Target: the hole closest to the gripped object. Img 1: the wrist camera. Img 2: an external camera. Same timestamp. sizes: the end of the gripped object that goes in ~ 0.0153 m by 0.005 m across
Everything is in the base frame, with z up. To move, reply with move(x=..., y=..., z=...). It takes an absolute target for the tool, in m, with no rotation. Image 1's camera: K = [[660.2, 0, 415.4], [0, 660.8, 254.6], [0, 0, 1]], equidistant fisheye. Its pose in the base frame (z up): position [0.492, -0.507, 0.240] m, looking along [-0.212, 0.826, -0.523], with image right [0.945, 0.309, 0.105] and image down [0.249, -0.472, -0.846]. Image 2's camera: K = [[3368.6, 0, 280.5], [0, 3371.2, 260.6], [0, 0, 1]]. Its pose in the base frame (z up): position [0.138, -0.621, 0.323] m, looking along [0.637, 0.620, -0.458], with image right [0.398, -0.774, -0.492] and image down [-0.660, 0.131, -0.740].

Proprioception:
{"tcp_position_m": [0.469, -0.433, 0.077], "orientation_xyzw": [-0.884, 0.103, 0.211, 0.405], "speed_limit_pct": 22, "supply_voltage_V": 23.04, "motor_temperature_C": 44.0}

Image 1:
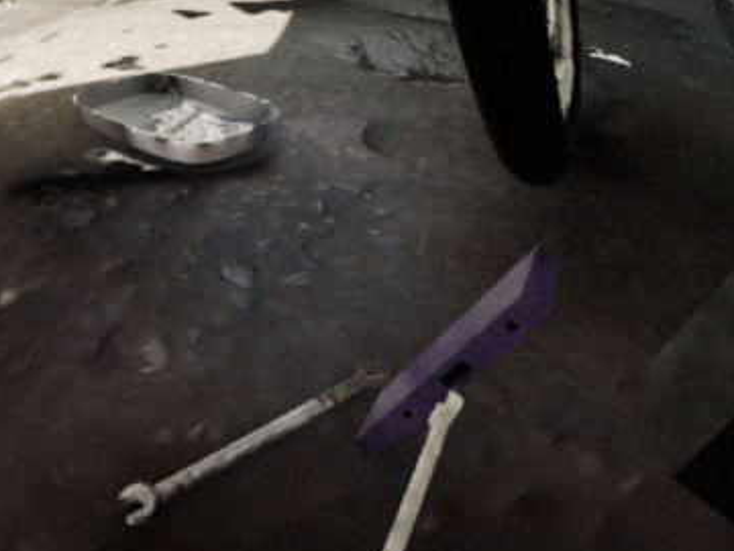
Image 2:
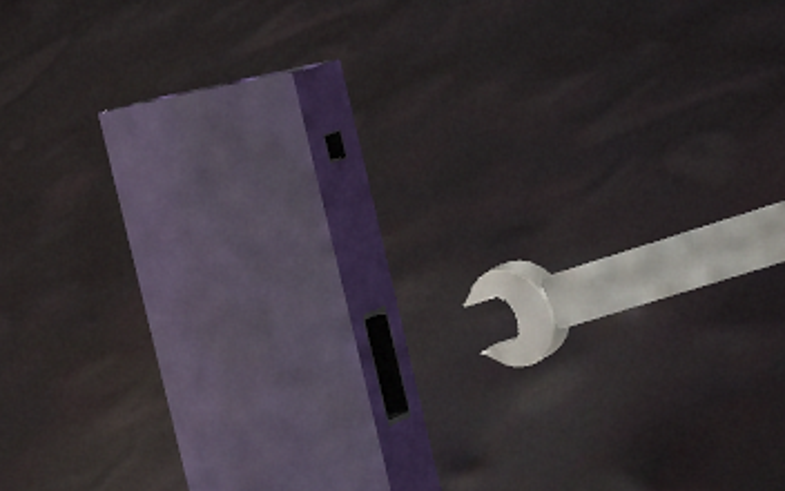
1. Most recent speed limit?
22%
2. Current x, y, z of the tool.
[0.469, -0.433, 0.077]
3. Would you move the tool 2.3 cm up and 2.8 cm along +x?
move(x=0.497, y=-0.433, z=0.100)
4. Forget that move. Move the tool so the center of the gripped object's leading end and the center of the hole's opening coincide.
move(x=0.467, y=-0.415, z=0.074)
